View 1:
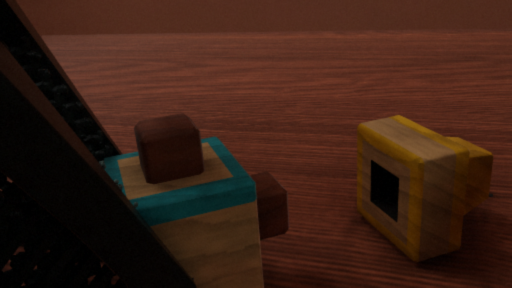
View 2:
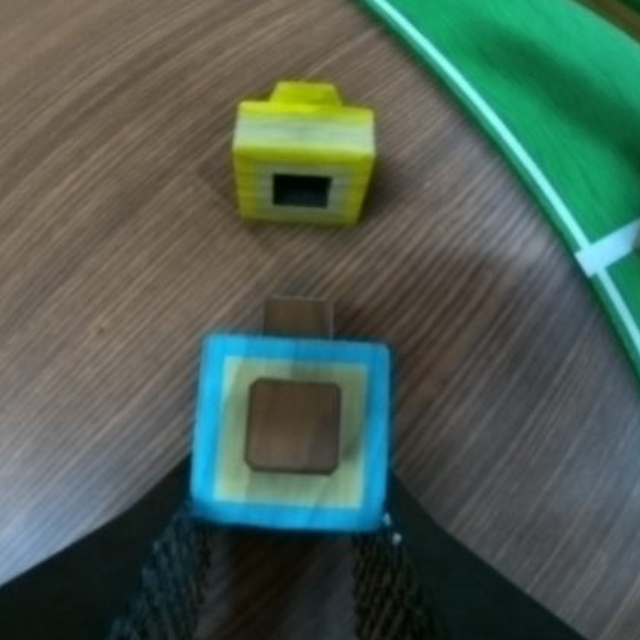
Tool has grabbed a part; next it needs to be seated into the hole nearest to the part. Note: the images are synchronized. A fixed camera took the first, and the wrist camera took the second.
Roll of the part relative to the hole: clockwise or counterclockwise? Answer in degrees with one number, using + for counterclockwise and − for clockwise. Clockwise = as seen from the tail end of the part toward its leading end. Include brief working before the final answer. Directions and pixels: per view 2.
Across its leading end, its midline runs from [264, 304] to [330, 309]
Matched to the hole, that would run from [264, 304] to [330, 309]
So it's rolled about 0°
Answer: 0
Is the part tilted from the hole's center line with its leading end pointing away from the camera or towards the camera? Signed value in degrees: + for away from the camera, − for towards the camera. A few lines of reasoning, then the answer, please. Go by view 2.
If it were straight, the part would be seen about 70° from end-on
It's seen about 70° from end-on
Its tail end leans 70 - 70 = 0°
Answer: 0
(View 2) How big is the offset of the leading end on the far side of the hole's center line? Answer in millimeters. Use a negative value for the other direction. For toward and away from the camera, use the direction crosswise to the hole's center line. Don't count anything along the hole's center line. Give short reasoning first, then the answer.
View 2: leading end at [297, 306], hole at [301, 191]
View 1: leading end at [280, 200], hole at [383, 190]
Let g be the gap along the axis, d the offset away from view 2's camera, and s the offset to the right in view 2
s ≈ 0.5 mm
In view 2 it looks 23.5 mm out along the axis: 0.83 g + 0.56 d = 23.5
In view 1 it looks -4.0 mm across the axis (down is positive): 0.85 d + 0.52 s = -4.0
Solving: g = 31.7 mm, d = -5.0 mm
Answer: -5.0
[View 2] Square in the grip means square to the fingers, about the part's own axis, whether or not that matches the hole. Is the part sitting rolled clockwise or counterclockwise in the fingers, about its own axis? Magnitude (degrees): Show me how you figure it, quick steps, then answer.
Across its leading end, its midline runs from [264, 304] to [330, 309]
Square in the fingers, that would run from [264, 305] to [330, 308]
So it's rolled about 1° clockwise
Answer: clockwise, 1 degree
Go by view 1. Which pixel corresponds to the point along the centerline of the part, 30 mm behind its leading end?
[168, 228]
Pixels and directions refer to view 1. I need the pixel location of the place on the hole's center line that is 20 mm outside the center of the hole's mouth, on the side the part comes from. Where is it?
[321, 206]
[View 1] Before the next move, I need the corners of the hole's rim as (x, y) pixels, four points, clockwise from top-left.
[370, 159], [399, 178], [397, 223], [370, 201]
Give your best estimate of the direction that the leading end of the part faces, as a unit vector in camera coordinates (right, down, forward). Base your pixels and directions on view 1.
[0.94, -0.19, 0.28]
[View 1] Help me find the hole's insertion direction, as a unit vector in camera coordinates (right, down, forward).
[0.94, -0.20, 0.29]
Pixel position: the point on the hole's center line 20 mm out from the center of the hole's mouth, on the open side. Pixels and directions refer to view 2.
[297, 265]
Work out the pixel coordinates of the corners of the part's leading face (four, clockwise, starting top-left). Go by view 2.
[263, 292], [333, 297], [327, 319], [265, 315]
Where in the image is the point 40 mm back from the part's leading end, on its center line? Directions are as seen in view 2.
[285, 506]
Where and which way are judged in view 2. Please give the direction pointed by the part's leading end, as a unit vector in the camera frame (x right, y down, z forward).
[0.06, -0.96, 0.28]
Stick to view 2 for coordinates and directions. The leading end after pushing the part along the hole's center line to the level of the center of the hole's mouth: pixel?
[303, 180]
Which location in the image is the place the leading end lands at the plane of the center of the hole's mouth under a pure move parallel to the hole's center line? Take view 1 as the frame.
[384, 175]
